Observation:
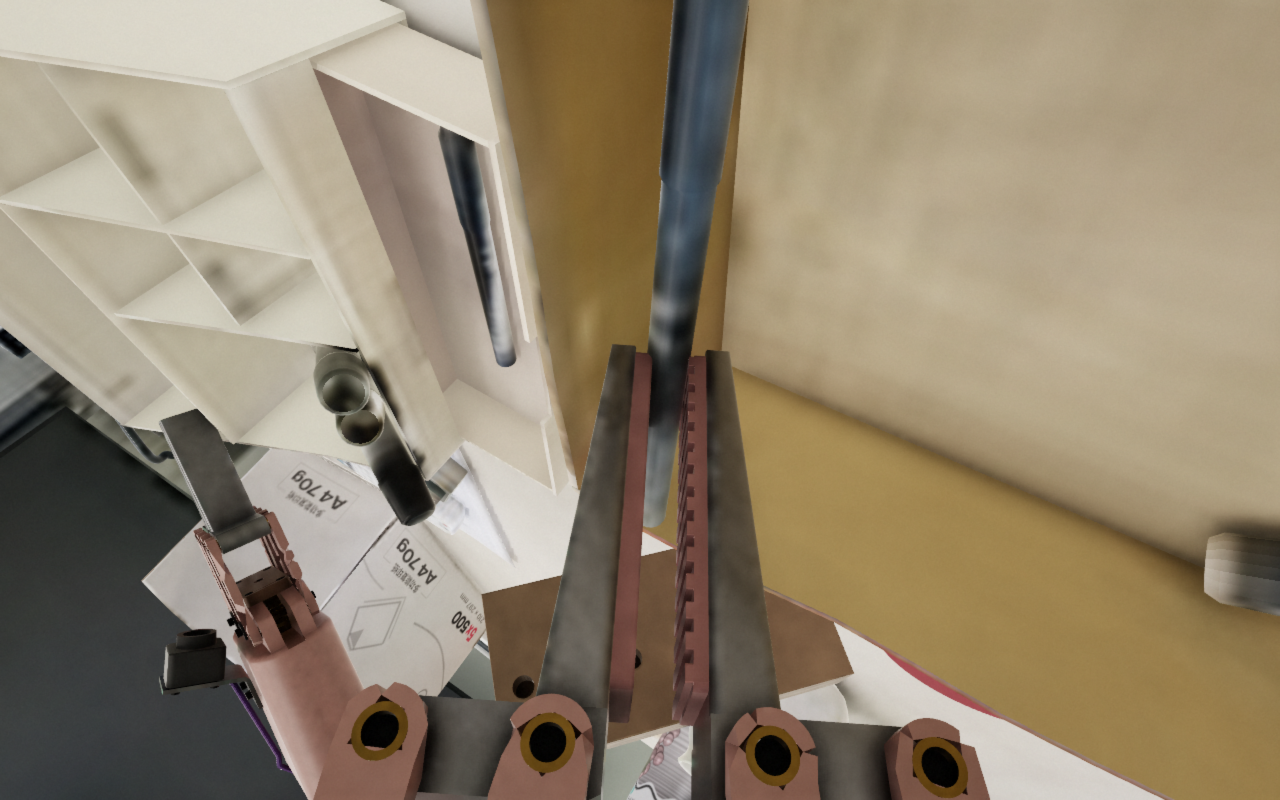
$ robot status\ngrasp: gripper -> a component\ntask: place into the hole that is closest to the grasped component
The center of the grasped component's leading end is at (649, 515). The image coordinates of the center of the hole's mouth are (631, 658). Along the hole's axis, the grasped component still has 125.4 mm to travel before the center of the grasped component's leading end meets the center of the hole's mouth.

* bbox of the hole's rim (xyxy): [620, 647, 642, 669]
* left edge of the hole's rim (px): (620, 658)
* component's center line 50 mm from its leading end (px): (665, 383)
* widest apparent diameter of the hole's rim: 22 px
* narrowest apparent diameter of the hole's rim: 21 px
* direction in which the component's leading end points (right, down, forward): [-0.05, 0.63, 0.77]
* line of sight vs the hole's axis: 11 deg
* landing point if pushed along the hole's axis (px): (633, 634)
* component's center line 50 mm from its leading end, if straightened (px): (663, 410)

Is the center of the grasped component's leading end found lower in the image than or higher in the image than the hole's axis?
higher

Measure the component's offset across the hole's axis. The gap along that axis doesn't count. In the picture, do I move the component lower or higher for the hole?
Move it lower in the picture.

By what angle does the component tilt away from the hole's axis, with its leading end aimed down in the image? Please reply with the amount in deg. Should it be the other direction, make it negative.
7

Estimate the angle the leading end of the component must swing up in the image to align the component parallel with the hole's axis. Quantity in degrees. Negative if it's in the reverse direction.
7

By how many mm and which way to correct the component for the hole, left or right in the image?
1 mm left

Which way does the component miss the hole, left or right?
right
